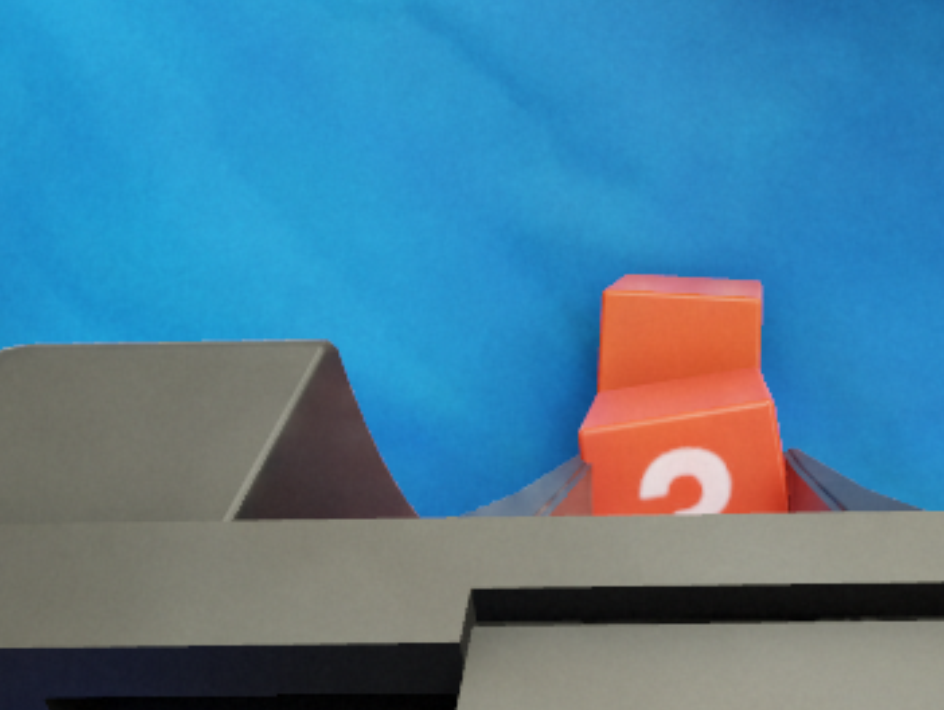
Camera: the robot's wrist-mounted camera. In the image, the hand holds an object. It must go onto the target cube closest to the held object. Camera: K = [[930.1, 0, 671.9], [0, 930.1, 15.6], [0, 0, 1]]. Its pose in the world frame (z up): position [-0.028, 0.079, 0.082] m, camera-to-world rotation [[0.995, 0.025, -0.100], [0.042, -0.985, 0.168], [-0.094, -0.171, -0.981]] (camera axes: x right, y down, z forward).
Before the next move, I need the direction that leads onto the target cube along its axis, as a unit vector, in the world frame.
[0.00, 0.00, -1.00]

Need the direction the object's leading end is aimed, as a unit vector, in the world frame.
[-0.08, -0.03, -1.00]

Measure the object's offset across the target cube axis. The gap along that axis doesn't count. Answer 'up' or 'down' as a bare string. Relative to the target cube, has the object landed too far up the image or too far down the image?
down

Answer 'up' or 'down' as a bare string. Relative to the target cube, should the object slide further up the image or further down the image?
up

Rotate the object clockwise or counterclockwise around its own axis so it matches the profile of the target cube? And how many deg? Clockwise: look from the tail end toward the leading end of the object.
11.4° clockwise

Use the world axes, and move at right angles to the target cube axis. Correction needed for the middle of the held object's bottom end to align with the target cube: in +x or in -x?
-x

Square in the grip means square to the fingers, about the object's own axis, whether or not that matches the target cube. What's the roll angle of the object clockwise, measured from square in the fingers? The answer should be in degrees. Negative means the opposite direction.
-7.9

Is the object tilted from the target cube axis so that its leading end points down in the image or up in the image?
Down

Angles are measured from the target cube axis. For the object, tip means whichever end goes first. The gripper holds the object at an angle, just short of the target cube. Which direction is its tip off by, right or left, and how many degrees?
Left, 4.5 degrees

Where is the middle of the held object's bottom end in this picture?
(690, 466)

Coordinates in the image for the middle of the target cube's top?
(677, 378)

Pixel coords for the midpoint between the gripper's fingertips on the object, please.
(683, 473)

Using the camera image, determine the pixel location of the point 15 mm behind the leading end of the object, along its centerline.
(690, 491)

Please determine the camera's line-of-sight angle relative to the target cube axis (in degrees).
12.5

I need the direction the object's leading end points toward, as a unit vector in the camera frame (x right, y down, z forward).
[0.02, 0.20, 0.98]

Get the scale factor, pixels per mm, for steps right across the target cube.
5.5

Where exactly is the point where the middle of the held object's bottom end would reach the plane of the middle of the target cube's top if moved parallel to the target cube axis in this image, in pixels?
(691, 462)

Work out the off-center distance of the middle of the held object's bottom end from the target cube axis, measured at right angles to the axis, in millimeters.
14.5
